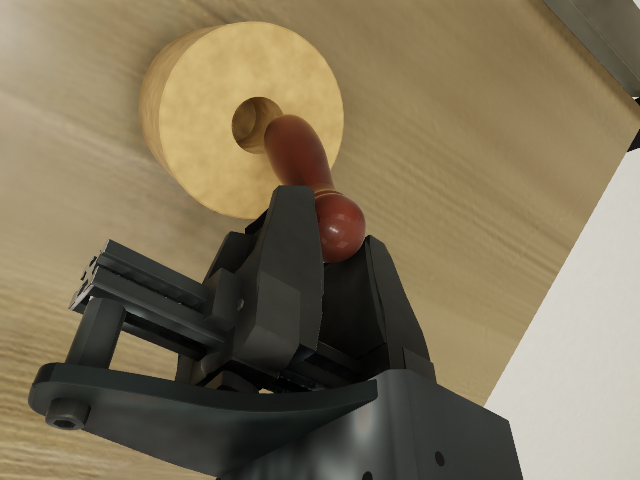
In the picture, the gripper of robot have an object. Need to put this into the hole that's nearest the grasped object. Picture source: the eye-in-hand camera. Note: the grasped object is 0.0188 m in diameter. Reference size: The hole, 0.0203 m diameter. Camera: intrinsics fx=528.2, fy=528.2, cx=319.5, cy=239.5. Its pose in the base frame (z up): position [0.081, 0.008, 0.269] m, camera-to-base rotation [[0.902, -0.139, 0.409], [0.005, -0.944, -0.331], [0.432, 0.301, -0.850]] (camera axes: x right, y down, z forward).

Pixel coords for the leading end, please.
(287, 135)
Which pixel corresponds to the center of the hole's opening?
(259, 125)
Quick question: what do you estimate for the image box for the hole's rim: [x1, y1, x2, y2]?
[231, 96, 285, 154]
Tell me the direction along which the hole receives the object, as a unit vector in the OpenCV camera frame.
[-0.43, -0.30, 0.85]
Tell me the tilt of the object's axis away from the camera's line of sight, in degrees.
24
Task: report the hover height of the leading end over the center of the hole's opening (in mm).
6.4
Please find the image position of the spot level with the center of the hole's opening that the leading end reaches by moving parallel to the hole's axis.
(280, 133)
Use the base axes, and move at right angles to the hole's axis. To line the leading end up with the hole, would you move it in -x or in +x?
-x
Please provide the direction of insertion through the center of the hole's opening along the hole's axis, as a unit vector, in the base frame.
[0.00, 0.00, -1.00]
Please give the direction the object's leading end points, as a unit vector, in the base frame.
[0.20, 0.24, -0.95]
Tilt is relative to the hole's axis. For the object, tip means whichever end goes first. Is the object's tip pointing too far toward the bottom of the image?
No
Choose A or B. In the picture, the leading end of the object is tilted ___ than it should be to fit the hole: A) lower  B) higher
B
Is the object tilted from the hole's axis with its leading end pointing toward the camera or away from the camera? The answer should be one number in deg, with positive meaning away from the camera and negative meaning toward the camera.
6
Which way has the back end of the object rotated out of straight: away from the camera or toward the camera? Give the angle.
Toward the camera, 6°
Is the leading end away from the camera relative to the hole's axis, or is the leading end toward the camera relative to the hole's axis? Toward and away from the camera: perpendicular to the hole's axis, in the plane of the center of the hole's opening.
away
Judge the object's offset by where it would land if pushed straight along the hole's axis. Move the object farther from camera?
No
